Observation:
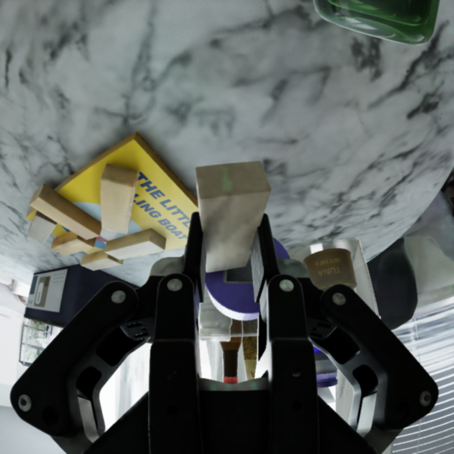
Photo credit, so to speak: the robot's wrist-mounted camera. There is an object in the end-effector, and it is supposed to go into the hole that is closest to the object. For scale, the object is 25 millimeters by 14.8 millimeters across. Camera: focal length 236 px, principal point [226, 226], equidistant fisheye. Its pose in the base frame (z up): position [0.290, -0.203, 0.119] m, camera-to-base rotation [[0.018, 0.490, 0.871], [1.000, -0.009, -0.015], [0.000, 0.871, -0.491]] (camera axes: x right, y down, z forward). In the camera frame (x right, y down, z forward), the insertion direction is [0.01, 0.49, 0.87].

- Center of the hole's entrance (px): [248, 268]
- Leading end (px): [224, 258]
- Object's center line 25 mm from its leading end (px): [226, 241]
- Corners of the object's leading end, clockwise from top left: [202, 251], [241, 245], [246, 266], [206, 273]
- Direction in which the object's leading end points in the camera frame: [-0.05, 0.50, 0.87]
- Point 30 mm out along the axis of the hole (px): [252, 248]
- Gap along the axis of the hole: 1.6 mm
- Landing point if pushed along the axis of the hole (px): [224, 259]
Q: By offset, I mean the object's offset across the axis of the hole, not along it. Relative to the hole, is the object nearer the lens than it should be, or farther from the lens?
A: Farther
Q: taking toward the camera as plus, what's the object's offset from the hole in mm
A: -4.5 mm
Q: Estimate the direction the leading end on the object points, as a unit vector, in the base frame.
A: [1.00, -0.07, 0.01]
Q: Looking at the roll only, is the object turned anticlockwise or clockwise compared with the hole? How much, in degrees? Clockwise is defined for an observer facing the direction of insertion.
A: Anticlockwise, 12 degrees
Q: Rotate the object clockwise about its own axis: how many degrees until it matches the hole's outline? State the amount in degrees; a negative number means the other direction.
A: 12
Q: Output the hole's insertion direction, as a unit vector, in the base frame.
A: [1.00, -0.01, 0.00]
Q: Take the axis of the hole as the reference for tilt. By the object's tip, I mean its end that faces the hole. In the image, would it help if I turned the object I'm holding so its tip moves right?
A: Yes
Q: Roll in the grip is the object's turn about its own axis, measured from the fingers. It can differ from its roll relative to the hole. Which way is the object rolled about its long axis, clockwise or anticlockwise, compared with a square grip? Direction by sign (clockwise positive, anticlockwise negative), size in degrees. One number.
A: -11
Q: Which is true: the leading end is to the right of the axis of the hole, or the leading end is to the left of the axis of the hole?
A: Left
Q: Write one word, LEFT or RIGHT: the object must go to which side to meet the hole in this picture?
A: RIGHT
